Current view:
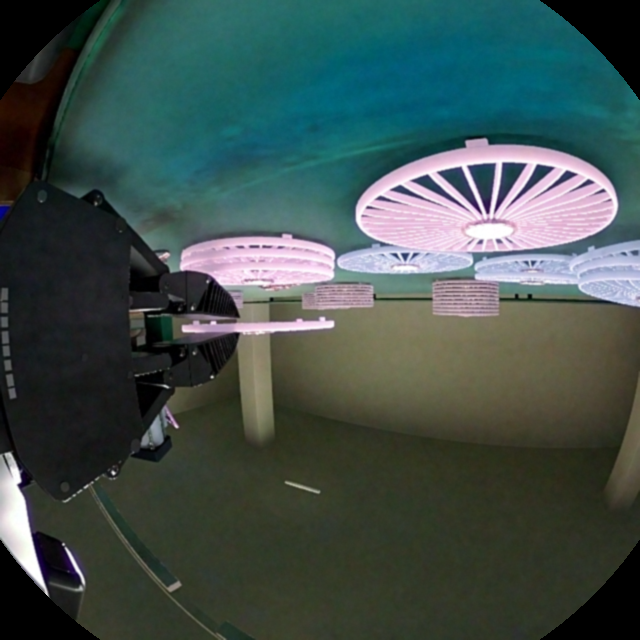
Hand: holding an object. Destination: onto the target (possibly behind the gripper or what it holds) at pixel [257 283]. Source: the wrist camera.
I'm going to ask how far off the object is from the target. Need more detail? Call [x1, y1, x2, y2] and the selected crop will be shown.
[150, 240, 330, 420]
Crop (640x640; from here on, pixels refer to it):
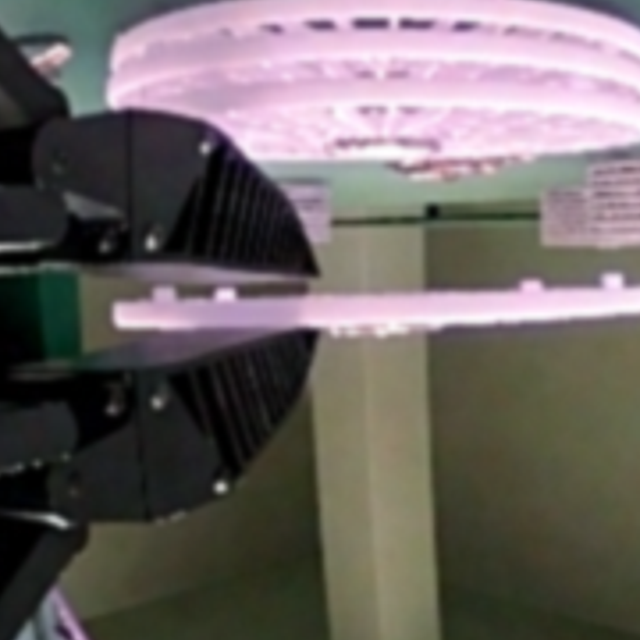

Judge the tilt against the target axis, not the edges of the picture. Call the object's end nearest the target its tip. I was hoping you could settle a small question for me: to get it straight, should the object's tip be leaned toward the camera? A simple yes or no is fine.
Yes
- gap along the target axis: 34 mm
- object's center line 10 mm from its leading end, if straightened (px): [384, 321]
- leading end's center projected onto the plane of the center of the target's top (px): [381, 154]
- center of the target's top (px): [382, 154]

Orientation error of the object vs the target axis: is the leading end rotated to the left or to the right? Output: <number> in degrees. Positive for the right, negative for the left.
0
